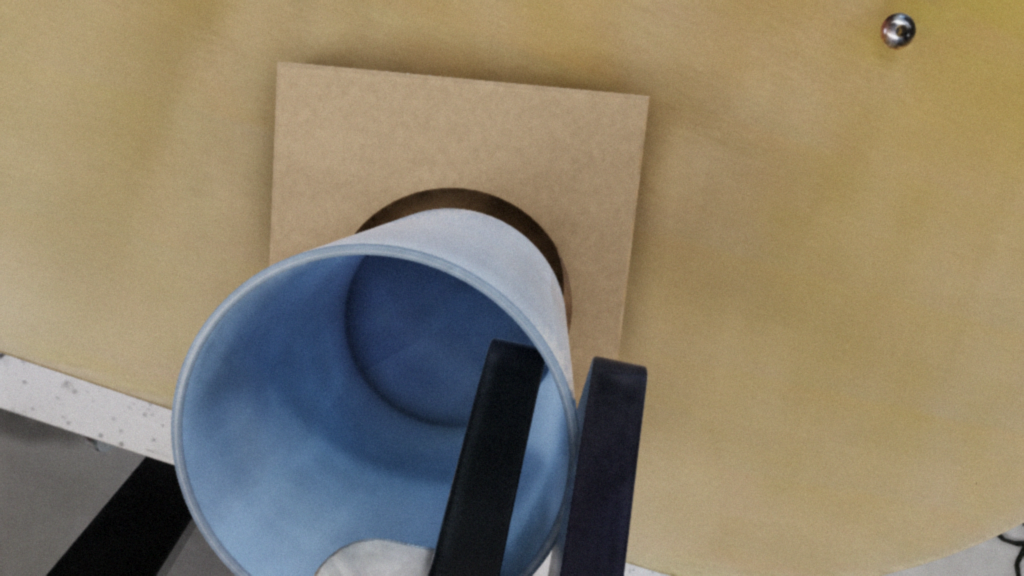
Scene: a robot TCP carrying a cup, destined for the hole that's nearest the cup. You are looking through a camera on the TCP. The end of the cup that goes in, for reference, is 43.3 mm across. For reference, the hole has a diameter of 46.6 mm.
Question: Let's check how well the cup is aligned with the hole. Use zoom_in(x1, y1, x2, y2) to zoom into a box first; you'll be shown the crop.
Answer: zoom_in(220, 70, 690, 540)
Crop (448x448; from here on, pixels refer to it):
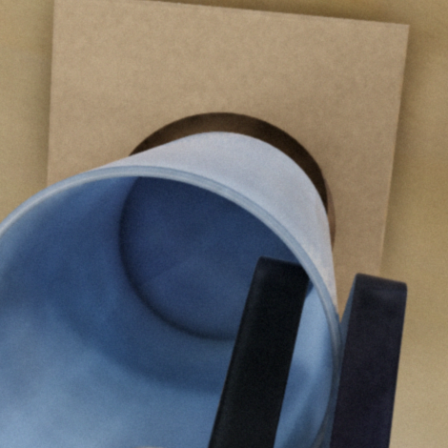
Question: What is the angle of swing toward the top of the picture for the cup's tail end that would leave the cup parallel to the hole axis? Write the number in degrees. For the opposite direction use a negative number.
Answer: -1
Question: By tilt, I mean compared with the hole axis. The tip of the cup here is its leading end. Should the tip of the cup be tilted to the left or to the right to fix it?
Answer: The tip should be tilted to the left.
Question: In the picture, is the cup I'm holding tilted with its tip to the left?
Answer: No
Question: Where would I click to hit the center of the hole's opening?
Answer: (220, 227)
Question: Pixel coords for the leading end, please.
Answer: (221, 238)
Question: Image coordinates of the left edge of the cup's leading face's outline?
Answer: (115, 236)
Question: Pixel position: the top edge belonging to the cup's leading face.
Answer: (220, 130)
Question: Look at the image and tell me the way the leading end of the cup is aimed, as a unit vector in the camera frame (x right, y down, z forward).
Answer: [0.09, -0.20, 0.98]
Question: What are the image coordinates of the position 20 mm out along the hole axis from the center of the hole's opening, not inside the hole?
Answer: (219, 253)
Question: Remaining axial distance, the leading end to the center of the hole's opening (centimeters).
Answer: Unclear when looking along the axis: roughly 0.00 to 1.40 cm. A side view would help.
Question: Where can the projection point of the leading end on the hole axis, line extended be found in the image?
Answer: (220, 238)
